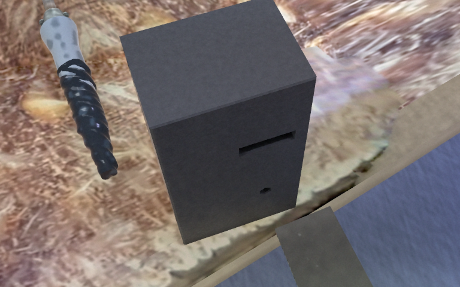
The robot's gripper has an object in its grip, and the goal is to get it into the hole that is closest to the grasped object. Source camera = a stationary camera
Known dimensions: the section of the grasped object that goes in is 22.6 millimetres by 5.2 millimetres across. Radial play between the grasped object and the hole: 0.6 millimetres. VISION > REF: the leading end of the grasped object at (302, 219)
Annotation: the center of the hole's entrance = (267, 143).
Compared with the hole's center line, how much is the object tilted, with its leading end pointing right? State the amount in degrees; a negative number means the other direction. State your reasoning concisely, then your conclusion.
Leading end at (302, 219)
10 mm back along its center line: (314, 244)
If it were straight, that would be at (314, 244)
The difference has a component of 0.2 px right
At about 2.84 px/mm, that's 0.2 / 2.84 = 0.1 mm
Its rear end leans asin(0.1 / 10) = 1° that way, so its leading end points left
Answer: -1
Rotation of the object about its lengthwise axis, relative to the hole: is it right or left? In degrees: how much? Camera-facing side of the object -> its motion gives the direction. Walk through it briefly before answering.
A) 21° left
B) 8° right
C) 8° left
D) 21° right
Across its leading end, its midline runs from (275, 231) to (330, 208)
Matched to the hole, that would run from (275, 229) to (329, 209)
So it's rolled about 8° left
Answer: C
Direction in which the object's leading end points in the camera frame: [-0.35, -0.81, 0.47]
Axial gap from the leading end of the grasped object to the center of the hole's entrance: 34.6 mm
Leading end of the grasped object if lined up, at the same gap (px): (302, 219)
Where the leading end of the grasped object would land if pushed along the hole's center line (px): (267, 143)
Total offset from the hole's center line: 0.1 mm
